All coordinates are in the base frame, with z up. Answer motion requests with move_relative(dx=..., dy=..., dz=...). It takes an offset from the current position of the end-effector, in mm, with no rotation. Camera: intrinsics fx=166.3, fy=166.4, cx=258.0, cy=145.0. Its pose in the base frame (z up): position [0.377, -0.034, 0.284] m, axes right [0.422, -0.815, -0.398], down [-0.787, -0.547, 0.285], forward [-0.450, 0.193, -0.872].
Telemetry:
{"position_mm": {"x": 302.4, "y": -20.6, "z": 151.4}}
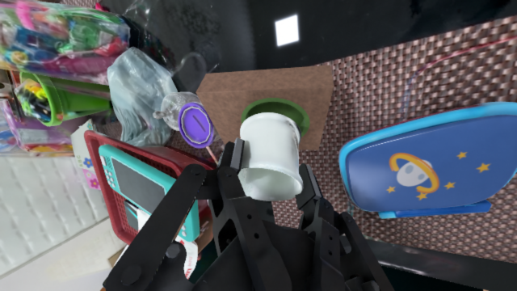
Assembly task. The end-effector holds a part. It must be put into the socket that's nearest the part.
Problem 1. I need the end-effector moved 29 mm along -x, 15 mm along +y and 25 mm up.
move_relative(dx=-29.0, dy=15.0, dz=25.0)
